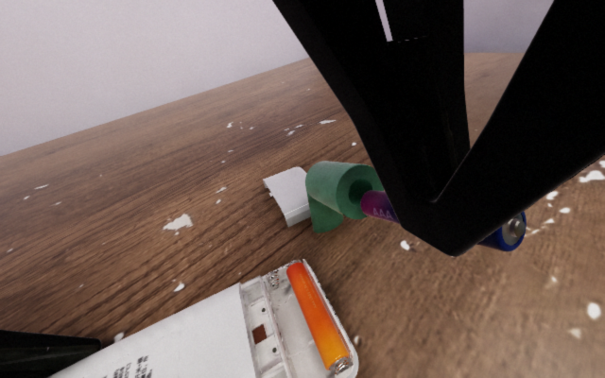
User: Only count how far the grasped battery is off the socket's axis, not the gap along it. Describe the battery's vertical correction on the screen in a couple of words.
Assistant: Move it up
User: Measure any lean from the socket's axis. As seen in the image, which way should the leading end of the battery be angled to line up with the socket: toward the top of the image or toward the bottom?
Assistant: top
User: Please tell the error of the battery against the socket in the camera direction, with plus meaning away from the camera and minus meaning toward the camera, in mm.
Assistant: +2 mm
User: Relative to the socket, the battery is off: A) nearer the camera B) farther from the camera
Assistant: B
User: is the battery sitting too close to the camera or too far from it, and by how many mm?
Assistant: too far from the camera, 2 mm
